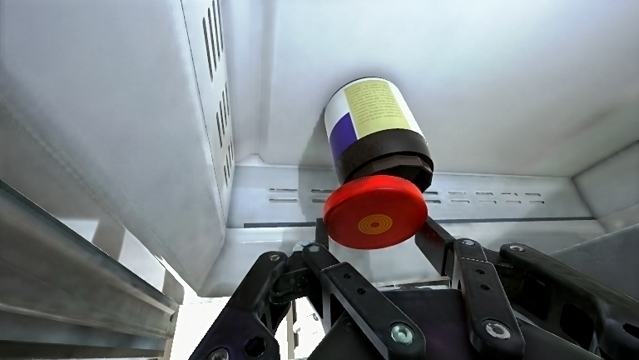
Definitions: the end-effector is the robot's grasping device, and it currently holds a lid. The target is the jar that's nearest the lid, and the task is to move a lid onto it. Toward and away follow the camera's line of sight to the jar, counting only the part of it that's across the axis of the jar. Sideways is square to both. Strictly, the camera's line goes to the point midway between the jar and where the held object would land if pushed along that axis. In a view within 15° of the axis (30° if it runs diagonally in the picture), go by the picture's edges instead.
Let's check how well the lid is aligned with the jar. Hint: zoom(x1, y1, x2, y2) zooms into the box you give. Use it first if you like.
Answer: zoom(250, 70, 470, 290)
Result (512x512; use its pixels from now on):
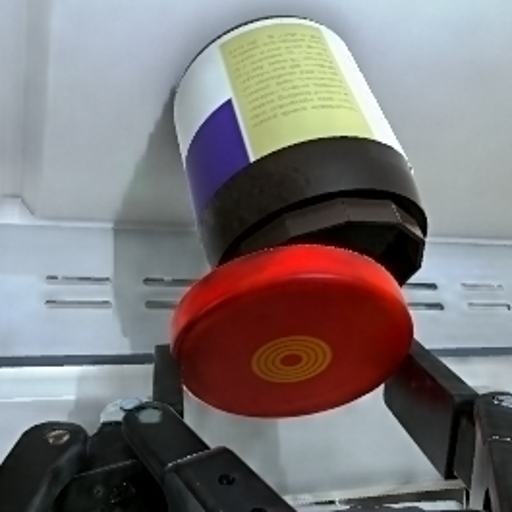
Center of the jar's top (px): [326, 281]
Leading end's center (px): [283, 327]
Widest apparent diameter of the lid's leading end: 235 px
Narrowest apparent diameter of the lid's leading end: 142 px
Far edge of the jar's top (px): [335, 321]
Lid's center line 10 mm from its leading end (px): [290, 357]
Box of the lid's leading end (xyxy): [169, 243, 402, 389]
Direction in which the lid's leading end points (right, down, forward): [-0.02, -0.70, 0.72]
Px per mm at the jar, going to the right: 3.5
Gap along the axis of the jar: 13.2 mm
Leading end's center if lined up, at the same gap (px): [340, 321]
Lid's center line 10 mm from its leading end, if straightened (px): [293, 360]
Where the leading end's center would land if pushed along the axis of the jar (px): [272, 287]

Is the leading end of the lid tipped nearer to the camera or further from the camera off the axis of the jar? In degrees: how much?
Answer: Further, 12 degrees

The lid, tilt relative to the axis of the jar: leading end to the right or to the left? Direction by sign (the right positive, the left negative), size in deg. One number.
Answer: 2

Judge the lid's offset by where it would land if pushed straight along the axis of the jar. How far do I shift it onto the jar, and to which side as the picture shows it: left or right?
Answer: 15.3 mm to the right

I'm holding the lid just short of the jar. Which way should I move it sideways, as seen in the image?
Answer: Right.
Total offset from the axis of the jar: 16.2 mm
